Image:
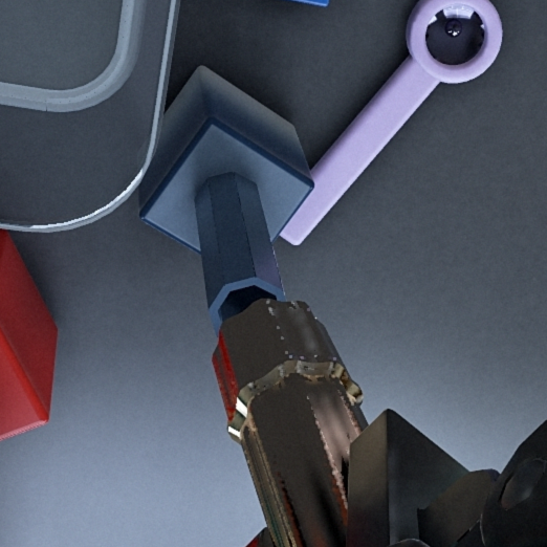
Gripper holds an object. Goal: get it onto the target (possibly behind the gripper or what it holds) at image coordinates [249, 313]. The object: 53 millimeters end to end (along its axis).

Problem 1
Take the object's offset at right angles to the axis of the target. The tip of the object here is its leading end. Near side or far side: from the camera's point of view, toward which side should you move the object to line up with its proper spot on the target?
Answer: Far side
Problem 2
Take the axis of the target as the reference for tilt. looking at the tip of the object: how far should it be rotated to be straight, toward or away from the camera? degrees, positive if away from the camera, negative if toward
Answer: +9°
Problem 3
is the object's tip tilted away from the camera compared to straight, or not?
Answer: no
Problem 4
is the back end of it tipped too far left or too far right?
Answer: right
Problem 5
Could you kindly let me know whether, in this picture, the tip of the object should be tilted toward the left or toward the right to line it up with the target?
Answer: The tip should be tilted toward the right.
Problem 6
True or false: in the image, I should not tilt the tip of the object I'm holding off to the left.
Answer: True
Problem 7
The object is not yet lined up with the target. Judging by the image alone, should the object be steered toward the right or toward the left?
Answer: Toward the left
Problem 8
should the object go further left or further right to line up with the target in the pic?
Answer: further left
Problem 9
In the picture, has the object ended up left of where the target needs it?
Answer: No
